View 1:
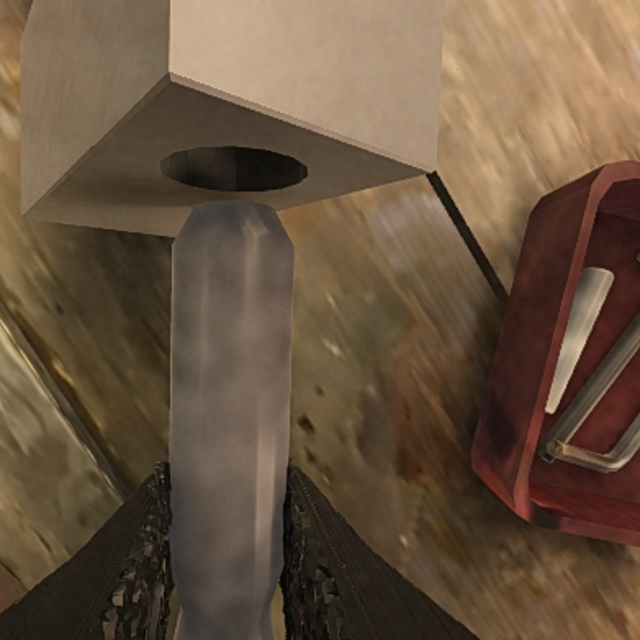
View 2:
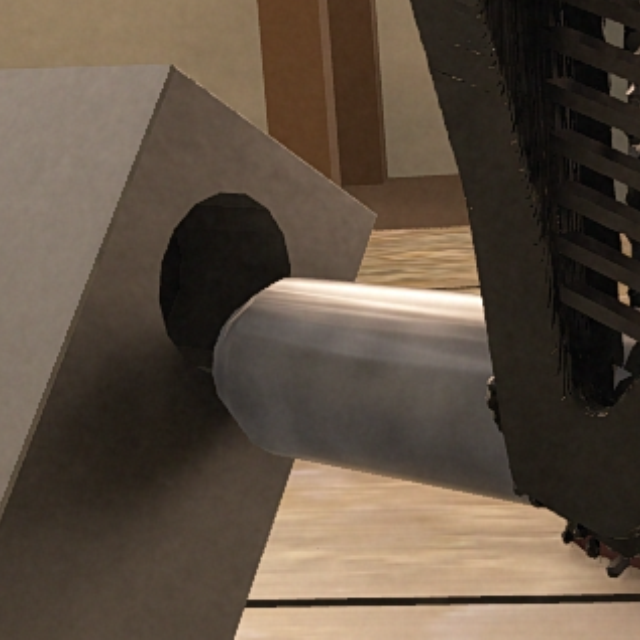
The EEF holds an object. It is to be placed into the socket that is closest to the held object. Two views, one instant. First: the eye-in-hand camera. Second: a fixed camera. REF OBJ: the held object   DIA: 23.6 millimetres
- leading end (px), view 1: (234, 205)
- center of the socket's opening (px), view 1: (234, 173)
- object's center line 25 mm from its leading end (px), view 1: (232, 333)
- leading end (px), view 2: (249, 359)
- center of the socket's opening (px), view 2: (227, 282)
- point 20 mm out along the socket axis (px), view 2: (336, 294)
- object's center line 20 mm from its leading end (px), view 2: (360, 375)
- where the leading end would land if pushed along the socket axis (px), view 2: (234, 357)
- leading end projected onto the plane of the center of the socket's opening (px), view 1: (235, 189)

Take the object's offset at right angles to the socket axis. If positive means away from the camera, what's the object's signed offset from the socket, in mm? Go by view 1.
+10.5 mm

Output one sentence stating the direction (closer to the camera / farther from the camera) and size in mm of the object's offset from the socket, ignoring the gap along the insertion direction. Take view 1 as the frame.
The object is 10.5 mm farther from the camera.

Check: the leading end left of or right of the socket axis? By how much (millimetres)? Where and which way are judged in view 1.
0.2 mm right
